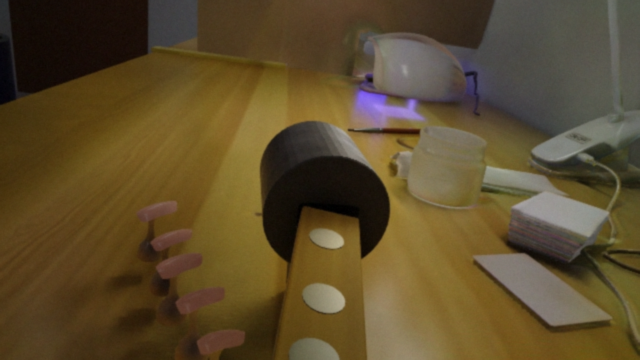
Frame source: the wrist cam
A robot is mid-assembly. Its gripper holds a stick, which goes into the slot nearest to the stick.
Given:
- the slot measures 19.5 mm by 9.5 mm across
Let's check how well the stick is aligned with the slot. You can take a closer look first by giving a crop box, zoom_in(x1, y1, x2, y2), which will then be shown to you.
zoom_in(210, 100, 470, 360)
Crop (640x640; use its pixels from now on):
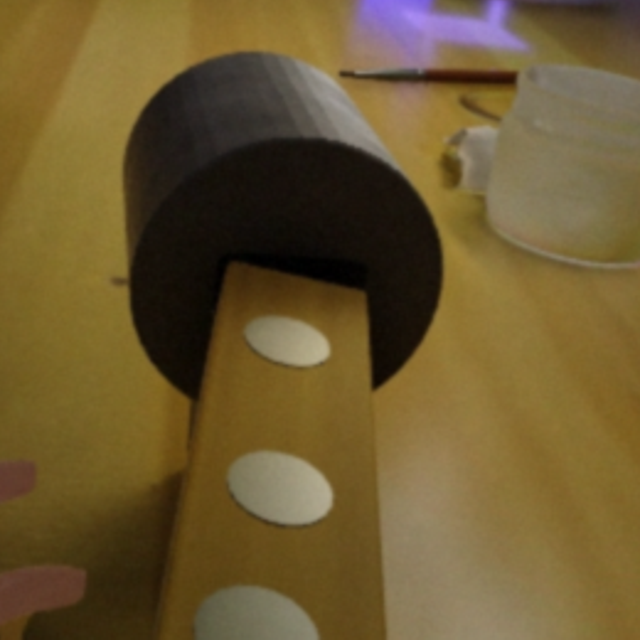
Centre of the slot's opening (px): (290, 289)
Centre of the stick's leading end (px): (291, 299)
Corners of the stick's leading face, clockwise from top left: (228, 256), (368, 289), (352, 341), (216, 309)
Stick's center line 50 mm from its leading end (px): (270, 587)
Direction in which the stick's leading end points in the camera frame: [0.05, -0.40, 0.91]
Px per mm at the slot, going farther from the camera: 6.8
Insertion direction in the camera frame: [-0.15, -0.38, 0.91]
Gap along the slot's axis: 2.3 mm
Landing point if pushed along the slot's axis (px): (288, 291)
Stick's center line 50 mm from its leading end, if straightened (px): (387, 572)

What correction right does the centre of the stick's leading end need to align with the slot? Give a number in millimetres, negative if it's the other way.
0.3

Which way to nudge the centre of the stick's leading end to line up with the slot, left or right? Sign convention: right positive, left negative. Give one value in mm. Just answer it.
0.3

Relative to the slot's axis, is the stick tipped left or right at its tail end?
Left

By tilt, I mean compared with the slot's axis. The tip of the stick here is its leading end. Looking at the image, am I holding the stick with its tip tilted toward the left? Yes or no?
No

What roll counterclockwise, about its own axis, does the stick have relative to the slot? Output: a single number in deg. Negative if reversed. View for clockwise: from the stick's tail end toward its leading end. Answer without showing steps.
-5

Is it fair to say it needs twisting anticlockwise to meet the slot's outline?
Yes

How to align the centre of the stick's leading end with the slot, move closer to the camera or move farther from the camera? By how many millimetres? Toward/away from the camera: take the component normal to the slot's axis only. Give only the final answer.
Closer, 0.2 mm

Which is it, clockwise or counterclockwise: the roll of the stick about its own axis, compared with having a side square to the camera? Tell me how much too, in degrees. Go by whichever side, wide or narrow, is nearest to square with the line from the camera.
Clockwise, 10°
